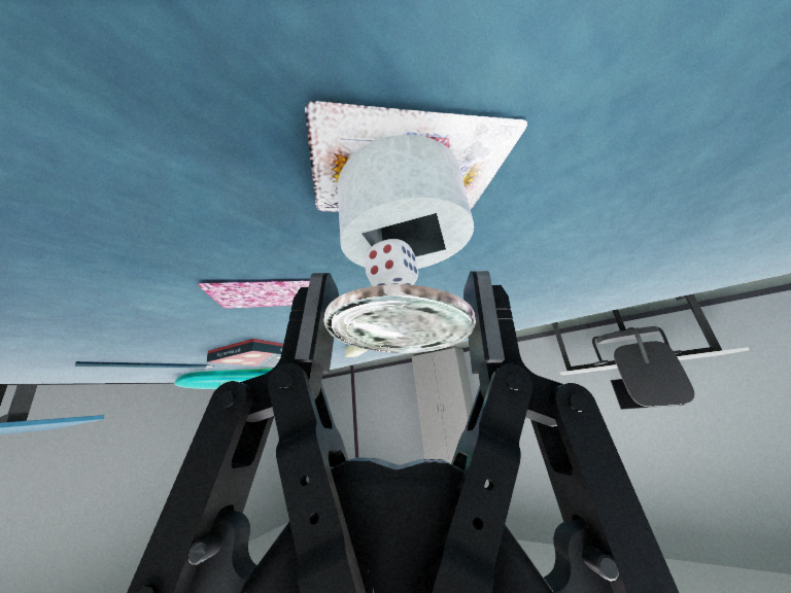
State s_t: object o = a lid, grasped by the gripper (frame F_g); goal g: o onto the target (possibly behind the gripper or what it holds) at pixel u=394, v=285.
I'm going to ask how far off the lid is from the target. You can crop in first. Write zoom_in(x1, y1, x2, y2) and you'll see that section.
zoom_in(330, 230, 540, 440)
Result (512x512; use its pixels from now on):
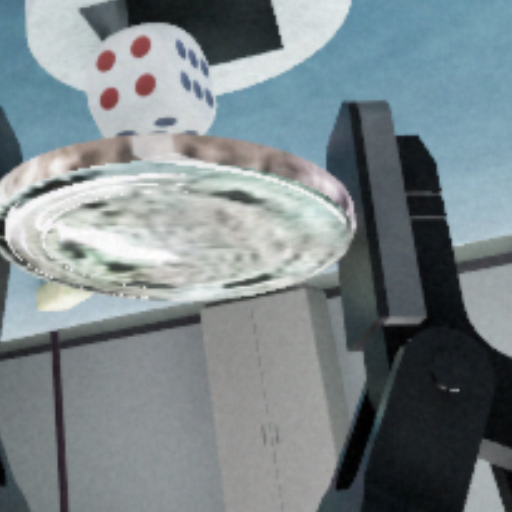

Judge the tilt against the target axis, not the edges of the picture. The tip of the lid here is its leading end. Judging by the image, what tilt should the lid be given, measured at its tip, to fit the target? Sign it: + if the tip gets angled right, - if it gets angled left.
-7°
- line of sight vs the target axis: 67°
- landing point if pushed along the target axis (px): (160, 140)

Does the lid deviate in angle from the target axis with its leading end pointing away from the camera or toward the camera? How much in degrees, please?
away, 9°

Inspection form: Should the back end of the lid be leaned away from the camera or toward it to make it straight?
The back end should be leaned 9° away from the camera.
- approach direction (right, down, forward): [-0.11, -0.93, 0.35]
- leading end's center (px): (170, 225)
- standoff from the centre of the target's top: 15.6 mm
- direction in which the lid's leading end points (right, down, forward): [0.02, -0.88, 0.48]

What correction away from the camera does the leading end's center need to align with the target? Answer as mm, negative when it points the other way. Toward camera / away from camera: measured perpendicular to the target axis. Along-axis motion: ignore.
-2.6

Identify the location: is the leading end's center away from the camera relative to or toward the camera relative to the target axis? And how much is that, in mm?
away, 2.6 mm
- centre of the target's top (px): (157, 135)
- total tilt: 11°
